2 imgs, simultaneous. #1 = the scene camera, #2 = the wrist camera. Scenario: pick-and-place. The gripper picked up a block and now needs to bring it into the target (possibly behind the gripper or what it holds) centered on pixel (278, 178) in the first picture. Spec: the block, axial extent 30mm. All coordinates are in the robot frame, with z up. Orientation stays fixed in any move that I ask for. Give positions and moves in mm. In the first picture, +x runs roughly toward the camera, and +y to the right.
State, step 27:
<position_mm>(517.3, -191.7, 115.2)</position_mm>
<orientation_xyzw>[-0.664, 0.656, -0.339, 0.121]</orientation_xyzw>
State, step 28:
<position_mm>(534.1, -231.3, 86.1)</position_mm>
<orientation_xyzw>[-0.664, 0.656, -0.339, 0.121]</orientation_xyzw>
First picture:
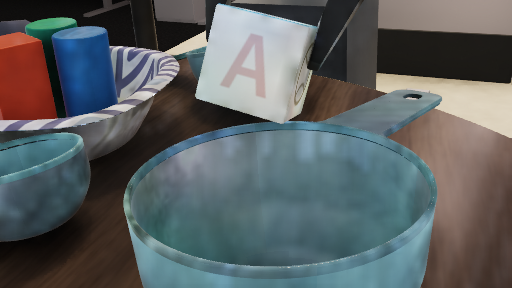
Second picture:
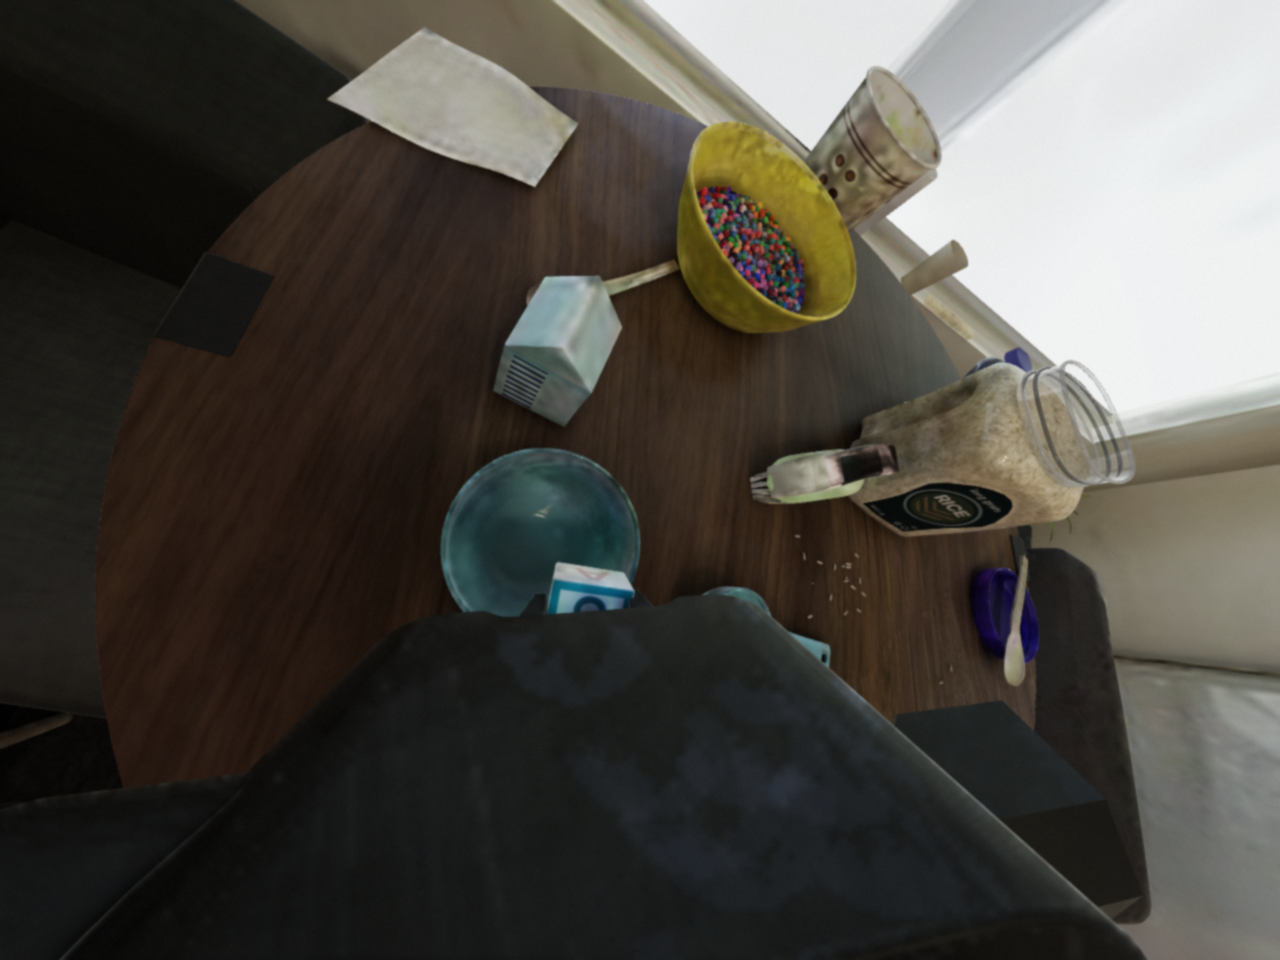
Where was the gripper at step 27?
(517.3, -191.7, 115.2)
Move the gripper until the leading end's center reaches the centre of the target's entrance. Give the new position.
(562.2, -222.9, 73.8)
